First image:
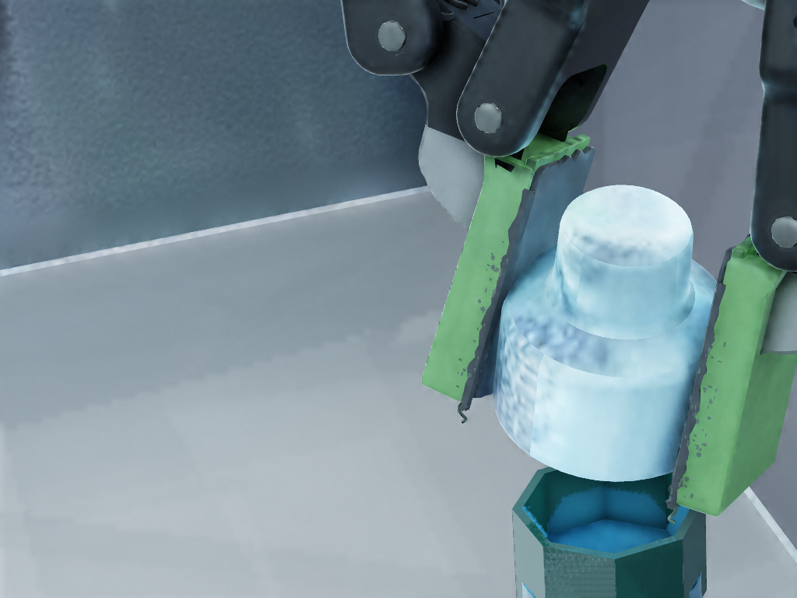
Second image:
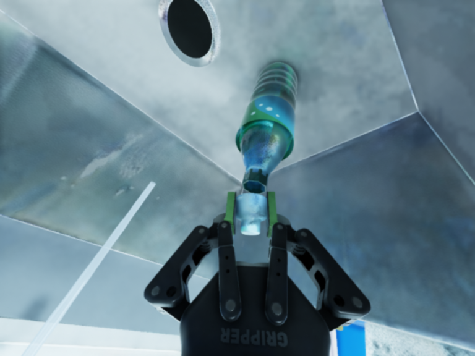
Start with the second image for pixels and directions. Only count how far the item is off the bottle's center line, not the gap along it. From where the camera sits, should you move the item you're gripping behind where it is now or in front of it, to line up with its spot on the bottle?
Behind

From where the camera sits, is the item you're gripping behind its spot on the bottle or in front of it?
In front

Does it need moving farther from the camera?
Yes.

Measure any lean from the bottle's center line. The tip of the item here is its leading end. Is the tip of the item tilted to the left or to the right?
The tip is tilted to the left.

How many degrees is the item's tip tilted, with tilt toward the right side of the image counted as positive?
-10°

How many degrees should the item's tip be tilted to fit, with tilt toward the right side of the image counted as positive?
10°

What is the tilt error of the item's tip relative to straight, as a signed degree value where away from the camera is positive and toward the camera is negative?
-5°

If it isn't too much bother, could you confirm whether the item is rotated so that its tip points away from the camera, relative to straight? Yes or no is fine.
No

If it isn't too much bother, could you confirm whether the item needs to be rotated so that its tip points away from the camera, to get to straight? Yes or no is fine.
Yes
